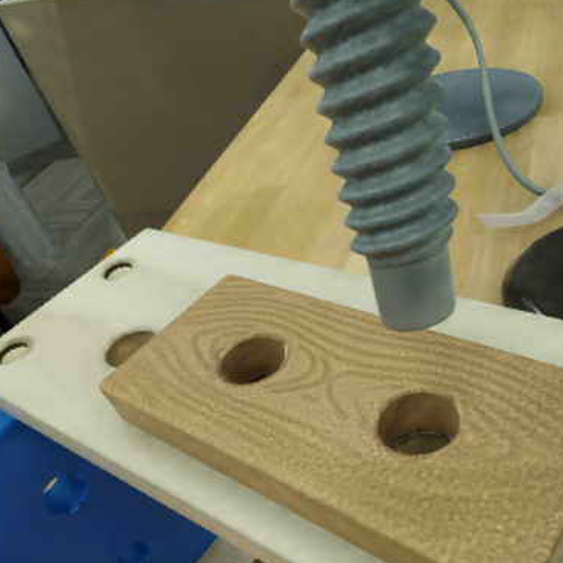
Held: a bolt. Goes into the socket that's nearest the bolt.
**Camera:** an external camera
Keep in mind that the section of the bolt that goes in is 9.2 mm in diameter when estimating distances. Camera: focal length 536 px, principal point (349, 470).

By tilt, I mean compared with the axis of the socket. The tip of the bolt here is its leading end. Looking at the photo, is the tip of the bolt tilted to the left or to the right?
To the right.
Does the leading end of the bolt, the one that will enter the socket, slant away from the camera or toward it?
toward
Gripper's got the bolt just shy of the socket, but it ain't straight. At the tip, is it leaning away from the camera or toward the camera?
Toward
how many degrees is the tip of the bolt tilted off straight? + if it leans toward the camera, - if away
+13°
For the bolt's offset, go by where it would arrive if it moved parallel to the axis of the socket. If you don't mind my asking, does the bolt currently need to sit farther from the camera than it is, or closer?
farther
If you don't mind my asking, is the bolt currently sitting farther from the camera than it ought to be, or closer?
closer
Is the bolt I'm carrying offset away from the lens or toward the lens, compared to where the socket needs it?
It's offset toward the lens.
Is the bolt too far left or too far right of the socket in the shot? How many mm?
Right, 2 mm
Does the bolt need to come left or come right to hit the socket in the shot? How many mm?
Left, 2 mm
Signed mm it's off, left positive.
-2 mm
